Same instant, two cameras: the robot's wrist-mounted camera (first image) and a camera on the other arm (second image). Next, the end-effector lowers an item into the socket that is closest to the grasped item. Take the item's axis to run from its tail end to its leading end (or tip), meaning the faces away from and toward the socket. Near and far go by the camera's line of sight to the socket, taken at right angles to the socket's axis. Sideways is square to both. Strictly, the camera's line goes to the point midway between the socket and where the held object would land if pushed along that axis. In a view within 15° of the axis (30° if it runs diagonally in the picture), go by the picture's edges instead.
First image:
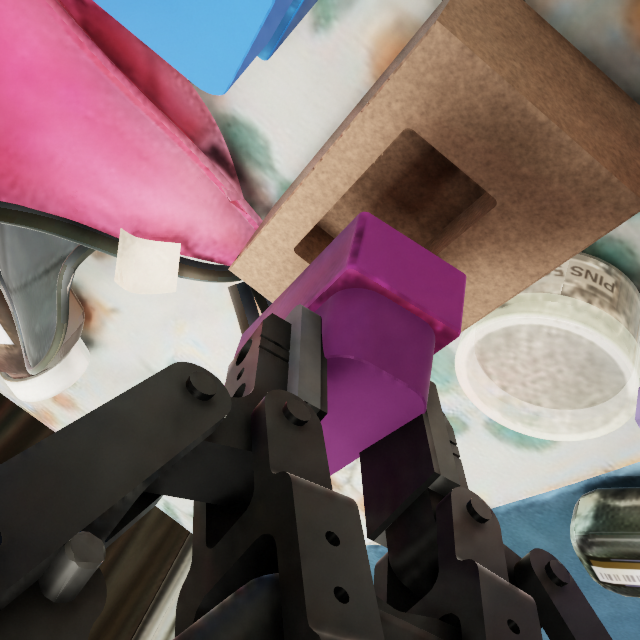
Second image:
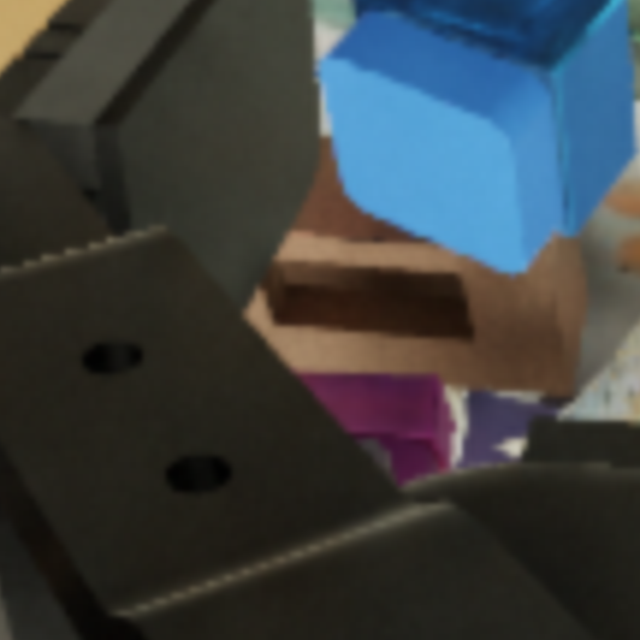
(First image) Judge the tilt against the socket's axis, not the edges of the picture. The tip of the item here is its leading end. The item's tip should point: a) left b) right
b
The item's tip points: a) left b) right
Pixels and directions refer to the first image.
a
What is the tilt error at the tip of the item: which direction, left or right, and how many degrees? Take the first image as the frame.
Left, 11°
